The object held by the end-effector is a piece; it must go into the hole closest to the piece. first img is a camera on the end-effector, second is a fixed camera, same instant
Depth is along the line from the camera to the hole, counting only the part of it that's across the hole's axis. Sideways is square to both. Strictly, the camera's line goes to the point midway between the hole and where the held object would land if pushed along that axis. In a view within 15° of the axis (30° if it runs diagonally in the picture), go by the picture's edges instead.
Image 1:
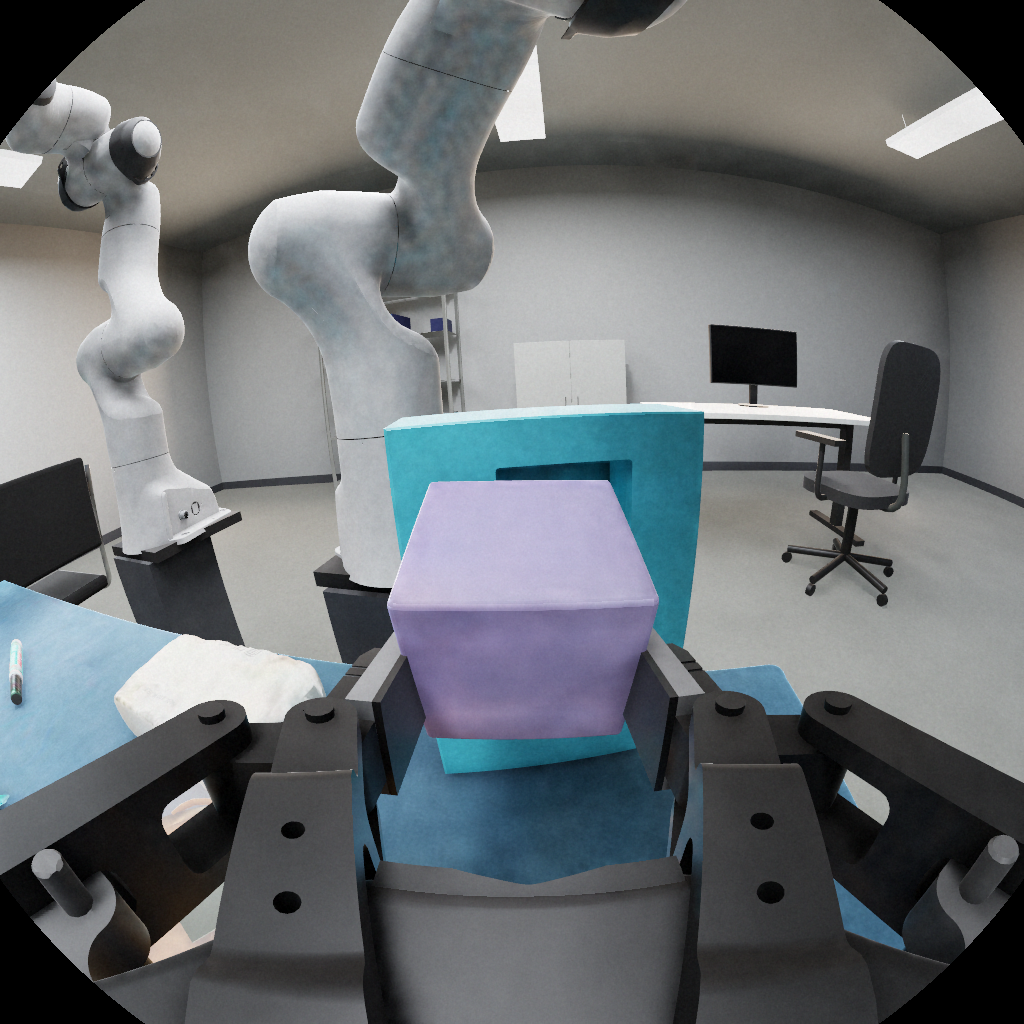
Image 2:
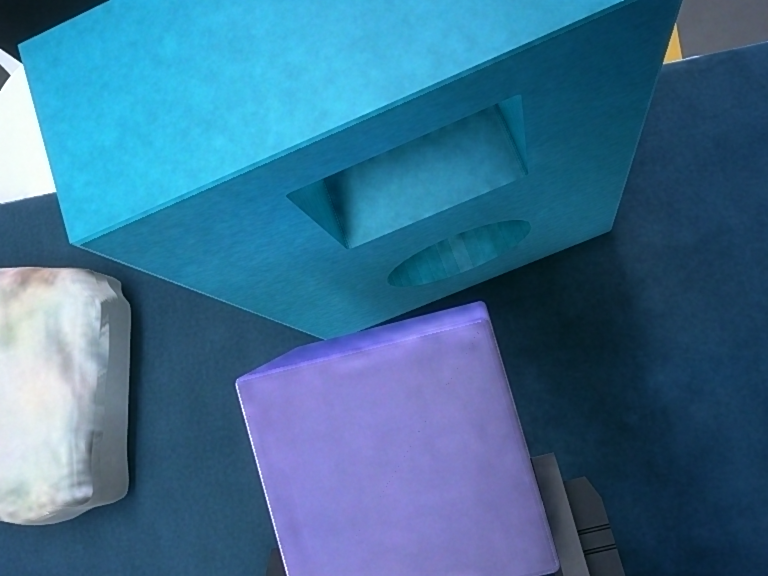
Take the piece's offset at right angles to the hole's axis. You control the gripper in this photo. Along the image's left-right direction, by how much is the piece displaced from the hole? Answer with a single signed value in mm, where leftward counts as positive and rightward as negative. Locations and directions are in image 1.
+18 mm
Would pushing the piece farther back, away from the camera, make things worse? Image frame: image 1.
No
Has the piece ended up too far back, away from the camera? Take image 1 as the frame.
No
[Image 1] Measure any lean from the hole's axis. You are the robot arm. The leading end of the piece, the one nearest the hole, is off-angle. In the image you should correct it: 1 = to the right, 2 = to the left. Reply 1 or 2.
2
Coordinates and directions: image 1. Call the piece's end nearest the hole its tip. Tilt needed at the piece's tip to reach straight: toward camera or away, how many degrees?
Away, 10°
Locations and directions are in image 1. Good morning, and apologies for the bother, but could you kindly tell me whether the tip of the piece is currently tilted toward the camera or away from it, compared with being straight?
Toward
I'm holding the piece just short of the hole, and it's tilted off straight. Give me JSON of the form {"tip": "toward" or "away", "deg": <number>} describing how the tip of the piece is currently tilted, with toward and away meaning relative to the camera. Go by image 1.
{"tip": "toward", "deg": 10}
